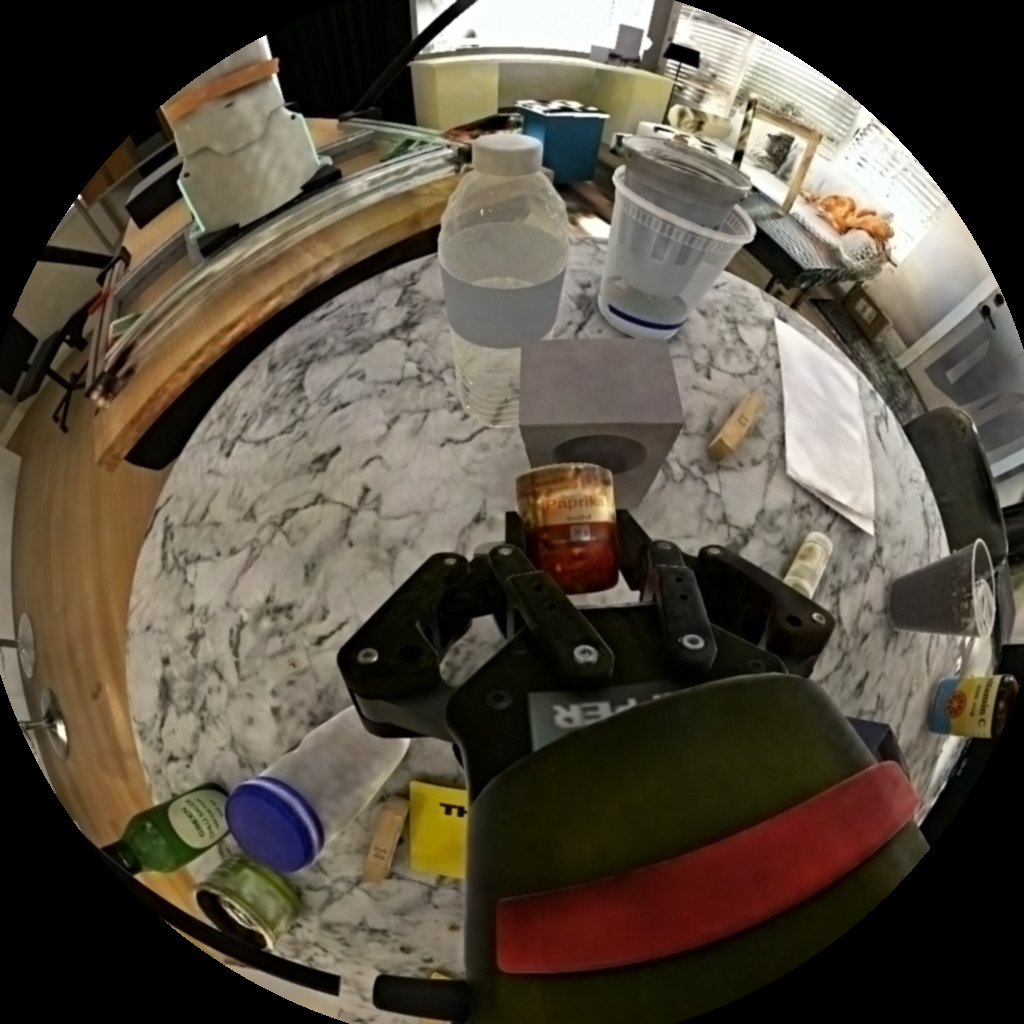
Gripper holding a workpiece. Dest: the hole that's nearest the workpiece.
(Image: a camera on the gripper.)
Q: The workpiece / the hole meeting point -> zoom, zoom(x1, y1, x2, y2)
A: zoom(430, 370, 730, 670)
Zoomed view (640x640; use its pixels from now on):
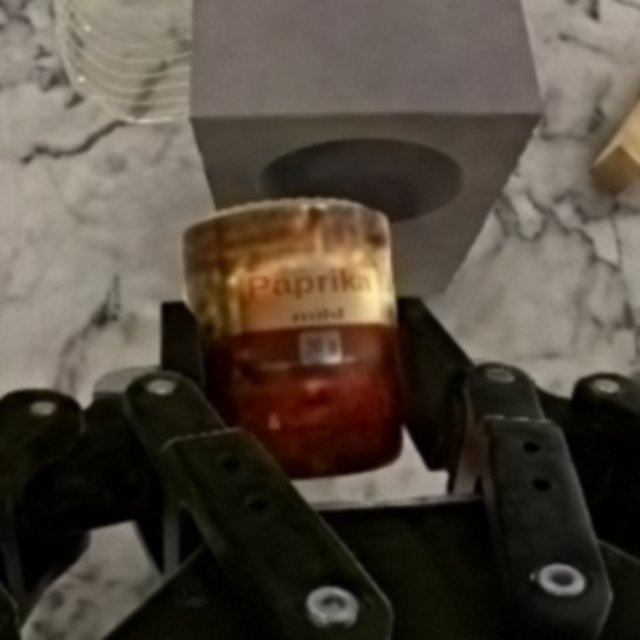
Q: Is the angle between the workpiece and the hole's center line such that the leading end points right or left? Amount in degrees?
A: 4.3 degrees left
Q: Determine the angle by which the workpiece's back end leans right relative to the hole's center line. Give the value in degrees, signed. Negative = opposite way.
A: 4.3
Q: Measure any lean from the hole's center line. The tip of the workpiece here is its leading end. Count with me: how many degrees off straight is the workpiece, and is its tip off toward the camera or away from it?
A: 9.0 degrees, toward the camera.
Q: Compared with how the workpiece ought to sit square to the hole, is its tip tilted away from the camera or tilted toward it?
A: Toward it
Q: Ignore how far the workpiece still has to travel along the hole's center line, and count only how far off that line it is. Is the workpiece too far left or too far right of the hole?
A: left
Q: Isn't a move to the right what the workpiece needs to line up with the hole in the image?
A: Yes
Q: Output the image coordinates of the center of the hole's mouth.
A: [360, 187]
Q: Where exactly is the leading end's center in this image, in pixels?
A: [282, 217]
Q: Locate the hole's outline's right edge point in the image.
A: [464, 185]
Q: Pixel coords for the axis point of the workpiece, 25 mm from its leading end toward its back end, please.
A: [293, 332]
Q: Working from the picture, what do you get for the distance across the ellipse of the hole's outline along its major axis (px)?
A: 209
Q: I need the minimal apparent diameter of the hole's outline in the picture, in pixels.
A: 86
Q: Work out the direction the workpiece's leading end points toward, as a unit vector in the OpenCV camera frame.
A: [-0.07, -0.99, 0.13]
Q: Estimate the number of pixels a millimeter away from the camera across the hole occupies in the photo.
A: 1.9
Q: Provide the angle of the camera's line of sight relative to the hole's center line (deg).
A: 65.9
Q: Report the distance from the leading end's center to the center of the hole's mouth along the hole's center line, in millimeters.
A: 7.2
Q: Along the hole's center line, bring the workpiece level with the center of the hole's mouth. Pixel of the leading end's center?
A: [282, 187]
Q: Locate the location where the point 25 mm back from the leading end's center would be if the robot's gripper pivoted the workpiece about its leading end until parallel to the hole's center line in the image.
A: [283, 329]
